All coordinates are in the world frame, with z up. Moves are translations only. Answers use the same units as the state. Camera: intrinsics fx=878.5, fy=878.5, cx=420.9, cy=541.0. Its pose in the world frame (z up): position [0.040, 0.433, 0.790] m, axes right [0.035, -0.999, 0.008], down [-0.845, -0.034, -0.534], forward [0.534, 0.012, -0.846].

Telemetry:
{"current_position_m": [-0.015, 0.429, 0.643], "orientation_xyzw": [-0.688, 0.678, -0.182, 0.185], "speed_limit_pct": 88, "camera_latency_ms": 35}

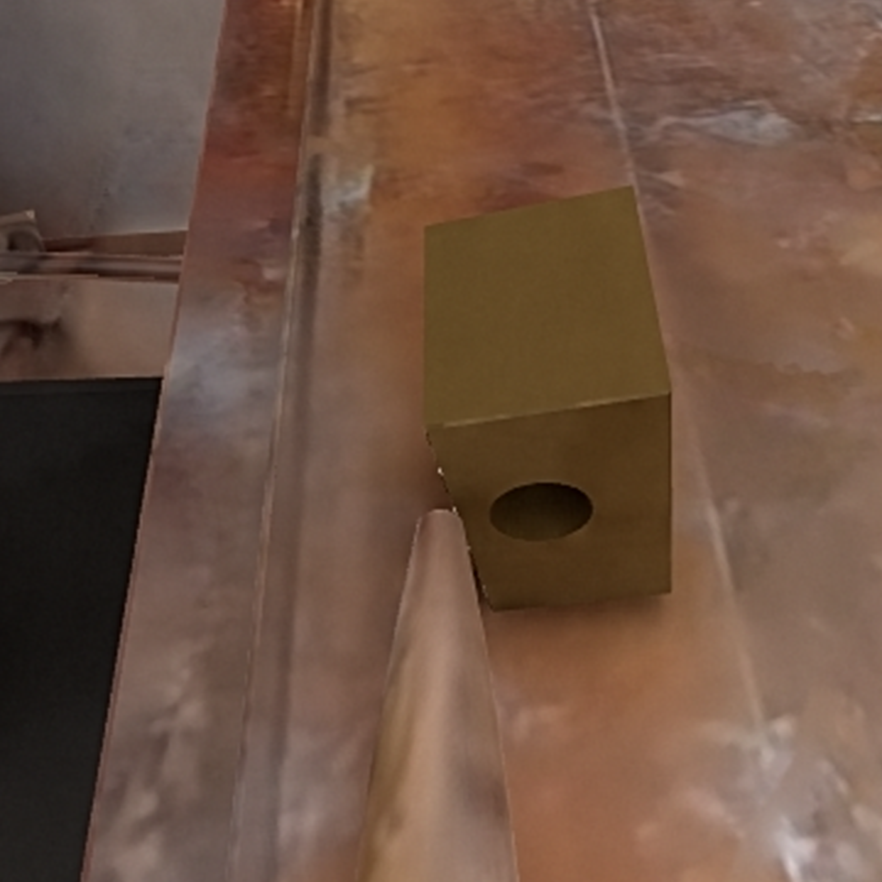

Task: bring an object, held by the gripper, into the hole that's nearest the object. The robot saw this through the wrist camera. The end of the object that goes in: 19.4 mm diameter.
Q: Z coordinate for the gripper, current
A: 0.643
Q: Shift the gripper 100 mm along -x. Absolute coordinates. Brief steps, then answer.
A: Now at [-0.015, 0.429, 0.643]
Move by [-0.100, 0.000, 0.000]
x: -0.015 - 0.100 = -0.115
y: 0.429 + 0.000 = 0.429
z: 0.643 + 0.000 = 0.643
=> [-0.115, 0.429, 0.643]
